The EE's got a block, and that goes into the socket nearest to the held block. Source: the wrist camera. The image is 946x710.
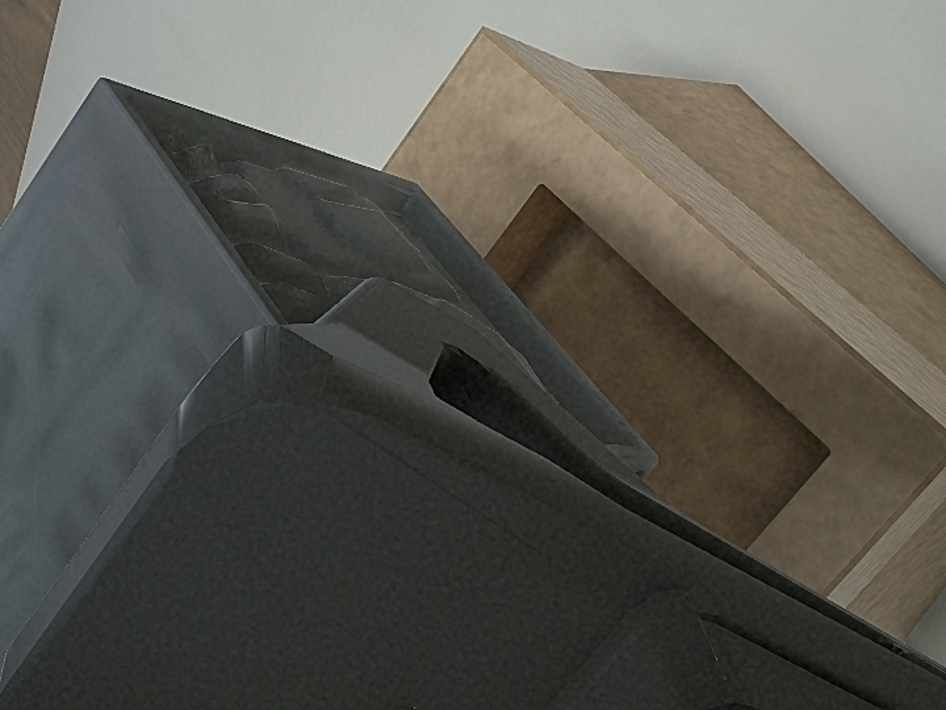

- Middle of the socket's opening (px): [556, 456]
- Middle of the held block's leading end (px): [407, 460]
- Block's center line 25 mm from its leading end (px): [271, 452]
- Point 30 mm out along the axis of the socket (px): [446, 474]
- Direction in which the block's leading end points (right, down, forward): [0.57, 0.20, 0.80]
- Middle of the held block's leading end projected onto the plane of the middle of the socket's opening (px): [507, 446]
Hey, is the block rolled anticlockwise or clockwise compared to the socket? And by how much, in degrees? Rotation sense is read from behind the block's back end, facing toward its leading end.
1 degree clockwise
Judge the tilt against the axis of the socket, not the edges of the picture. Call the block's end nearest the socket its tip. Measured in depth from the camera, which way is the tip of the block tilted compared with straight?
Toward the camera
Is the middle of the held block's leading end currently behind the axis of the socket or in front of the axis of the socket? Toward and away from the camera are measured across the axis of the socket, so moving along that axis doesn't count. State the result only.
Behind
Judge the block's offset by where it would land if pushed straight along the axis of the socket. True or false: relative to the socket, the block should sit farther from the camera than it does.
False
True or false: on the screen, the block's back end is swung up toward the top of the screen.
True
